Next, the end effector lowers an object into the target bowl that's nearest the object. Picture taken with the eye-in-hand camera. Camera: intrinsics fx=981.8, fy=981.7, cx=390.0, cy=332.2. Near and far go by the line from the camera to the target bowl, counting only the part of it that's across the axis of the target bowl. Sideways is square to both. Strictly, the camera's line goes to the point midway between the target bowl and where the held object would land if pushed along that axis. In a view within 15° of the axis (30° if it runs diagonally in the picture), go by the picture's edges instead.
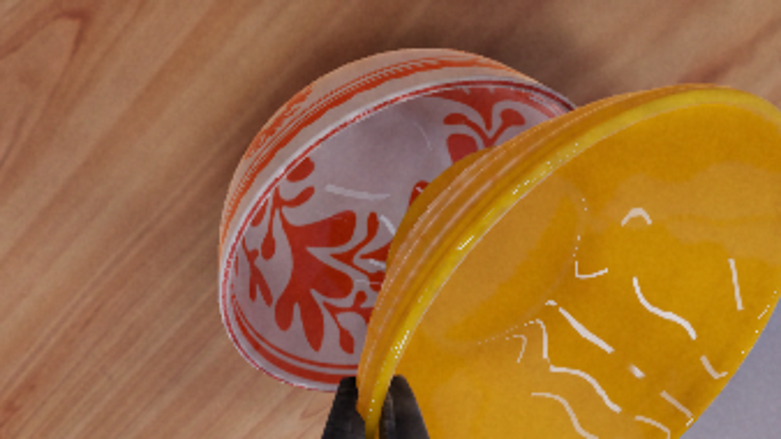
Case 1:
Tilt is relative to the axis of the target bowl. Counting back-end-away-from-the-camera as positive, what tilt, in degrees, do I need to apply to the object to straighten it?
2 degrees

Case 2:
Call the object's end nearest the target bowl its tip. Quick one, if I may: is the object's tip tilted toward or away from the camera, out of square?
Away

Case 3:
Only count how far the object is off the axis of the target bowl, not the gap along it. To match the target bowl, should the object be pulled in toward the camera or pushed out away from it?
Pushed out

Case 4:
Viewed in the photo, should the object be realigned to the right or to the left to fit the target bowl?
Left

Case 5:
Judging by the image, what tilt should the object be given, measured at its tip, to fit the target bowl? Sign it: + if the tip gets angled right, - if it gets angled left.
12°
